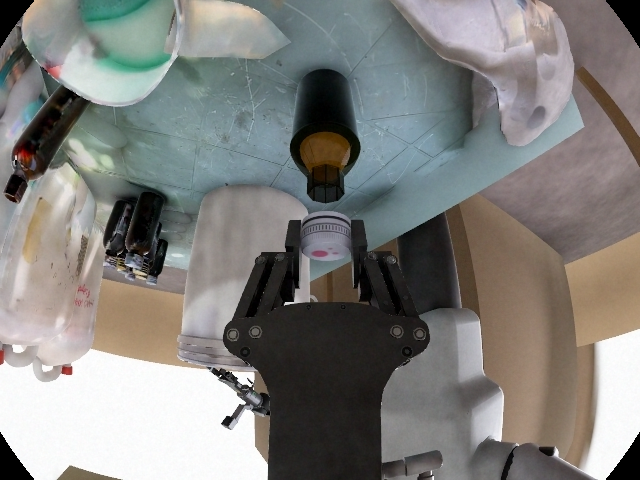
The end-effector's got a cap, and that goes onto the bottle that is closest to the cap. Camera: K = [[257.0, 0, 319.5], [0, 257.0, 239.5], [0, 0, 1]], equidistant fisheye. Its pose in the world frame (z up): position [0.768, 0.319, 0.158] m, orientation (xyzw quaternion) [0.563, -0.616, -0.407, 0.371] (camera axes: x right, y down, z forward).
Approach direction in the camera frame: [0.00, -0.92, 0.39]
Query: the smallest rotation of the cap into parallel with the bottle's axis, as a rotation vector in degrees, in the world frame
[0, -2, 0]
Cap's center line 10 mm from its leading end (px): (326, 238)
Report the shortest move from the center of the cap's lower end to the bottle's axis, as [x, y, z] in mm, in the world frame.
[1.7, 0.0, 0.0]
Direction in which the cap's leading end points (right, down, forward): [0.01, -0.90, 0.43]
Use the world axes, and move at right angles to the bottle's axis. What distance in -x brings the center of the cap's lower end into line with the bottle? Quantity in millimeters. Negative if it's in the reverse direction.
-1.7
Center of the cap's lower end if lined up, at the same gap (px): (326, 222)
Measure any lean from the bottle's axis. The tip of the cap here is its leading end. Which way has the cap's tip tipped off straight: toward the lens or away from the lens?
Away from the lens, by 2.3°.
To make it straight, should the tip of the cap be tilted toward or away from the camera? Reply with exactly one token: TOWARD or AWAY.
TOWARD
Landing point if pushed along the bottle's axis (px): (325, 195)
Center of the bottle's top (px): (325, 193)
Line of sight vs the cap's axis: 60.9 degrees
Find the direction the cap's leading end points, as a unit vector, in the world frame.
[-0.04, -0.01, -1.00]
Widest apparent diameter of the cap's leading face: 49 px
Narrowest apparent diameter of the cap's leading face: 24 px
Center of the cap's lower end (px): (326, 223)
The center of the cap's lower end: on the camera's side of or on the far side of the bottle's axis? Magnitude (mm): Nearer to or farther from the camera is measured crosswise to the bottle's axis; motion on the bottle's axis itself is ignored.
1.7 mm to the far side
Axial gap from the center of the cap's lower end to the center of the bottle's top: 20.5 mm
